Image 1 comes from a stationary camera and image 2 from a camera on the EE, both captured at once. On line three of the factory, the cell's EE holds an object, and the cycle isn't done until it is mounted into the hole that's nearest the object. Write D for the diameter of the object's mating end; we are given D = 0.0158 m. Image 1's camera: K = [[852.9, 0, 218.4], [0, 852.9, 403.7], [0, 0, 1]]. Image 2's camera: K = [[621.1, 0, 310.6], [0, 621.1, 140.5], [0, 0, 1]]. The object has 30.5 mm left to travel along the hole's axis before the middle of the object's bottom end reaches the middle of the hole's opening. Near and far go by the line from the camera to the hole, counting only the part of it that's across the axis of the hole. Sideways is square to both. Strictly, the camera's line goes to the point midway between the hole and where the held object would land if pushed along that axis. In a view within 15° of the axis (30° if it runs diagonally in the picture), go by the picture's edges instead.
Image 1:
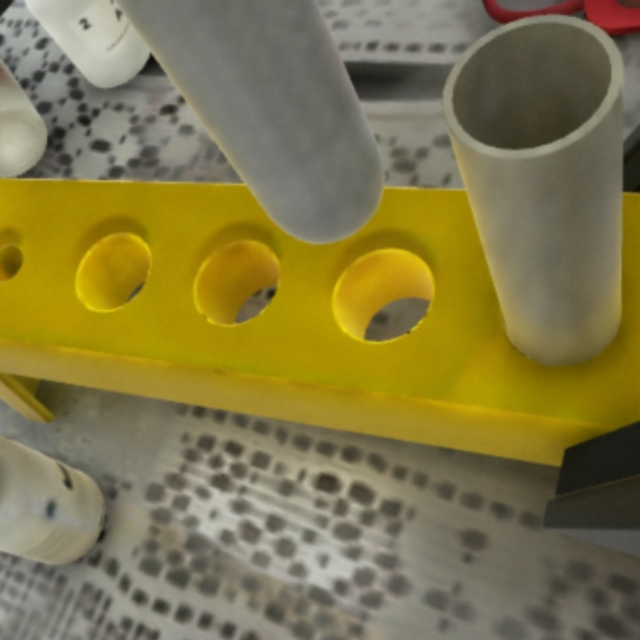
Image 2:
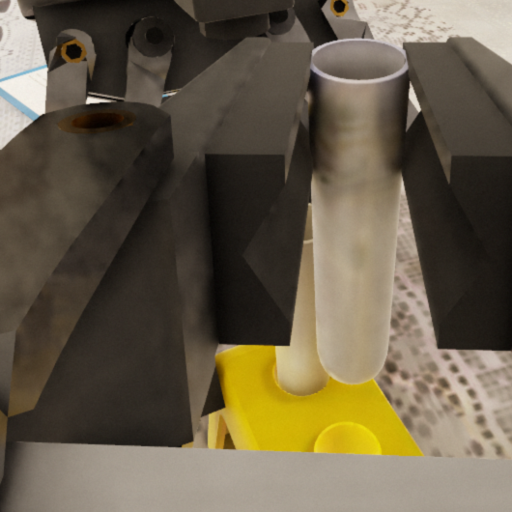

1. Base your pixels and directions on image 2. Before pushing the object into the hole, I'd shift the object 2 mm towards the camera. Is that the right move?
Yes. It's already straight, so go ahead.

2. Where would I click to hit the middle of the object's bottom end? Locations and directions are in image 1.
(335, 204)

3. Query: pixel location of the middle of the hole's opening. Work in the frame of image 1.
(382, 295)

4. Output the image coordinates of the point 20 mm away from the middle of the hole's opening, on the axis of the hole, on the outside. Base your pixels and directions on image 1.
(346, 234)

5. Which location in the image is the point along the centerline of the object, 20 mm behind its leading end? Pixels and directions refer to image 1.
(280, 107)

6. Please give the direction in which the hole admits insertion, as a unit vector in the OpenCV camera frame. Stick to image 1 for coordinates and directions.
[0.41, 0.32, 0.85]

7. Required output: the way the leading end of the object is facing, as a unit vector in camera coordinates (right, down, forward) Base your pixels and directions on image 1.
[0.42, 0.35, 0.84]

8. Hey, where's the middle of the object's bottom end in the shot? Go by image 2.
(351, 363)

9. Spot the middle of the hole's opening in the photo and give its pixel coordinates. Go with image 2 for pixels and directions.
(347, 452)

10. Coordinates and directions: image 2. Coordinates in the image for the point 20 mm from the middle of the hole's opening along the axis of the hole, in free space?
(349, 401)

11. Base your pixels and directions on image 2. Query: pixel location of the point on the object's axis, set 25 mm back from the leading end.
(353, 284)

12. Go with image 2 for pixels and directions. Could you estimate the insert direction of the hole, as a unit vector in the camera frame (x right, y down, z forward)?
[0.01, 0.85, 0.52]

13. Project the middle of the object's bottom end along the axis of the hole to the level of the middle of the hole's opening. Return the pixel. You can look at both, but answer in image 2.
(348, 443)

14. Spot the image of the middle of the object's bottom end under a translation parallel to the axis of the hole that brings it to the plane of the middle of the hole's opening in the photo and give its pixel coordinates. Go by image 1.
(391, 303)
